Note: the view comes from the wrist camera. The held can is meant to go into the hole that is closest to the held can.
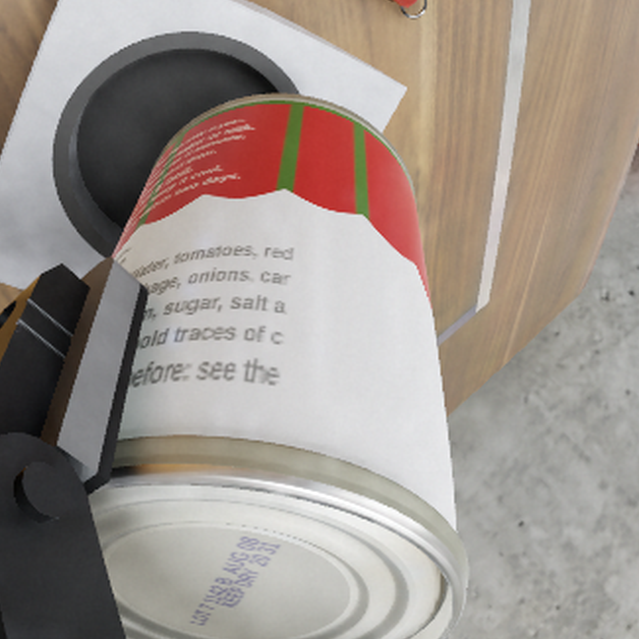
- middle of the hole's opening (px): (184, 162)
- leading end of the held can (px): (280, 218)
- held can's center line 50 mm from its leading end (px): (260, 359)
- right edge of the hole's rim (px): (300, 141)
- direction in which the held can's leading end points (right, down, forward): [0.07, -0.70, 0.71]
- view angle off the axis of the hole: 17 deg
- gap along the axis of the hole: 40.6 mm
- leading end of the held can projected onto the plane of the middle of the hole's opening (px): (262, 169)
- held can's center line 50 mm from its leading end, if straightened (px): (317, 320)
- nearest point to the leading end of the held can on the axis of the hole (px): (185, 211)

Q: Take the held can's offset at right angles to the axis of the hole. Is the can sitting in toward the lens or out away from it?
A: out

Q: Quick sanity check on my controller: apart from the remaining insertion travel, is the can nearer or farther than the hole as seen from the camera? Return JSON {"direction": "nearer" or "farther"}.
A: {"direction": "farther"}

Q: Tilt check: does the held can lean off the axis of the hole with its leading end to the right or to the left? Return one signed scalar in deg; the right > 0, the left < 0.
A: 13

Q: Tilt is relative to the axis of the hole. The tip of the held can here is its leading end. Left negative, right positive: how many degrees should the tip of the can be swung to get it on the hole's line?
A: -13°

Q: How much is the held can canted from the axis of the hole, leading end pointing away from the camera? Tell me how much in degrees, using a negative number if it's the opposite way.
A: -8

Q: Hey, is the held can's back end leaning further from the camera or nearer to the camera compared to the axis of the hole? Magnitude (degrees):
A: further, 8 deg
